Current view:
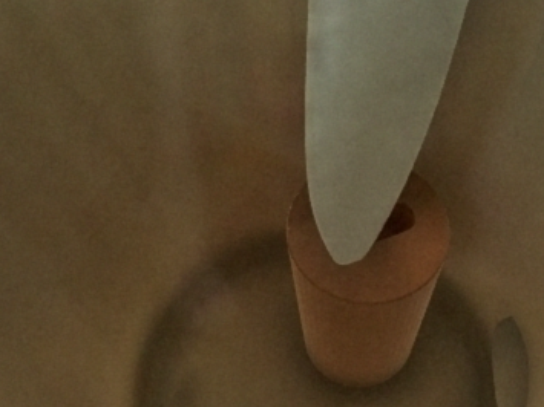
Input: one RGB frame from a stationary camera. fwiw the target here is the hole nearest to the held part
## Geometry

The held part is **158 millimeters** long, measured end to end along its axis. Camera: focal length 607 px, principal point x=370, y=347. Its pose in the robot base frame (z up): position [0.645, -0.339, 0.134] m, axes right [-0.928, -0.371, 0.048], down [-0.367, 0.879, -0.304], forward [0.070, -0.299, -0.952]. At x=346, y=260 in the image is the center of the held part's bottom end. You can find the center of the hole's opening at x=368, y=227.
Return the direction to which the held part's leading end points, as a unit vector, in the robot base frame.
[0.02, 0.15, -0.99]

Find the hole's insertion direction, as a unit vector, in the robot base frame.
[0.00, 0.00, -1.00]

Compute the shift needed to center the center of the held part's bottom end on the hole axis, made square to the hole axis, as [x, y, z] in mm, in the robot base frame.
[0.7, -10.0, 0.0]

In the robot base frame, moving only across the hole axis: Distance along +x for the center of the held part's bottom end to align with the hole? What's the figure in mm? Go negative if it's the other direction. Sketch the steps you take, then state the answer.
Move right ≈ 2.6 mm, along [-0.95, -0.33, 0.00]
Move farther from the camera ≈ 9.6 mm, along [0.33, -0.95, 0.00]
x: 2.6 × -0.95 + 9.6 × 0.33 = 0.7 mm
Answer: 0.7

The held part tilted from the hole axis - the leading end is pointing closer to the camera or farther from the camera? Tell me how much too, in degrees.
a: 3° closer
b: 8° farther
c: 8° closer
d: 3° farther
c

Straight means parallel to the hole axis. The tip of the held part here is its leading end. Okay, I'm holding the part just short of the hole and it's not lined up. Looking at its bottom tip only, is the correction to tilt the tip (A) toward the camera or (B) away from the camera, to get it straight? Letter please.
B

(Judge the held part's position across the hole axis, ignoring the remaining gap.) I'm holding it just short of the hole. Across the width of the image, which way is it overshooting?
To the left.

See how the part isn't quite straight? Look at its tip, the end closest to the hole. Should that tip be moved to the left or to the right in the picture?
Right

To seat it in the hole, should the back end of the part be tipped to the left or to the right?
left

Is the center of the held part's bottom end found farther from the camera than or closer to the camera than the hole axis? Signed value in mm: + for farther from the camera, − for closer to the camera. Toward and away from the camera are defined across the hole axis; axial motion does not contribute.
-9.6

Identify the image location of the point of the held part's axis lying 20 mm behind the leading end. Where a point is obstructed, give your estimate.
x=365, y=143

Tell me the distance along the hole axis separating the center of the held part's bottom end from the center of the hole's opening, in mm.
8.7

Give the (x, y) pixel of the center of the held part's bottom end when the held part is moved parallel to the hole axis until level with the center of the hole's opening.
x=346, y=288

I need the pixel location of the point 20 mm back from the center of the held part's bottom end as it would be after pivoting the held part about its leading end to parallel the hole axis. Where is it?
x=349, y=165

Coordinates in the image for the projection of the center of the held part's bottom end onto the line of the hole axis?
x=371, y=193
